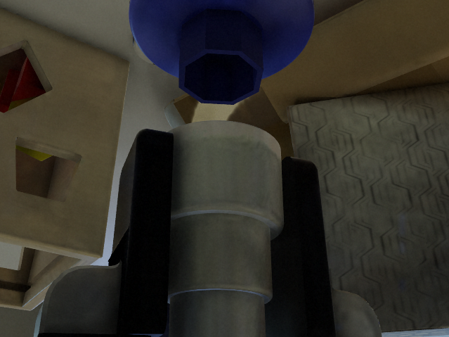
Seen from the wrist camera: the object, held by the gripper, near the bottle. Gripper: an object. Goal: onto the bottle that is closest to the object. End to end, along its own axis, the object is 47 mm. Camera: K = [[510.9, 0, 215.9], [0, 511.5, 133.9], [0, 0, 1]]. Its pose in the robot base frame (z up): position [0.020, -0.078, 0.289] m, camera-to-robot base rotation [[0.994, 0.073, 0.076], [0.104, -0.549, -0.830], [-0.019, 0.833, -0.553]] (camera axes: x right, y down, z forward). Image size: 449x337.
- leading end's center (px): (217, 151)
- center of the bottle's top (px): (219, 79)
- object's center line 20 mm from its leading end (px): (216, 241)
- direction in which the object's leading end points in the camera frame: [0.01, -0.87, 0.49]
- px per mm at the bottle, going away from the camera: 2.6
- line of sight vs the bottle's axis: 50°
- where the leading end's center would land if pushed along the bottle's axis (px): (218, 65)

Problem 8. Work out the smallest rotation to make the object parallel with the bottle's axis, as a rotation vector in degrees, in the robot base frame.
[-4, -1, 0]

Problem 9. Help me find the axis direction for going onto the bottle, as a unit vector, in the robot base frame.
[0.00, 0.00, -1.00]

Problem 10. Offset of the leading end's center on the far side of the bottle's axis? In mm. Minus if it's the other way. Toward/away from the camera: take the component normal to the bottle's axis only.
-5.1

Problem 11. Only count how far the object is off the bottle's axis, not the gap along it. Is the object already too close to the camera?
Yes

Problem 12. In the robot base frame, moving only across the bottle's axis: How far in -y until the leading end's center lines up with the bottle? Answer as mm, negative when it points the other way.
5.0

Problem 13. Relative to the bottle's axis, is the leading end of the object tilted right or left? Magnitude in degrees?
1° left

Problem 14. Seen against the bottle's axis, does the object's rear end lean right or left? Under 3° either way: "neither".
neither

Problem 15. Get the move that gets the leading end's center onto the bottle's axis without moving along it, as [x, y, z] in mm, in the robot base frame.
[0.8, -5.0, 0.0]

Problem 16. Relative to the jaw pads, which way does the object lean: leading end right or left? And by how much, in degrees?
0°

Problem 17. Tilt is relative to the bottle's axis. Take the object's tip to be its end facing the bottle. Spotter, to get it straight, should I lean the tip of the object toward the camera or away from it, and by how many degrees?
Away from the camera, 4°

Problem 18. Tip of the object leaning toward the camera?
Yes
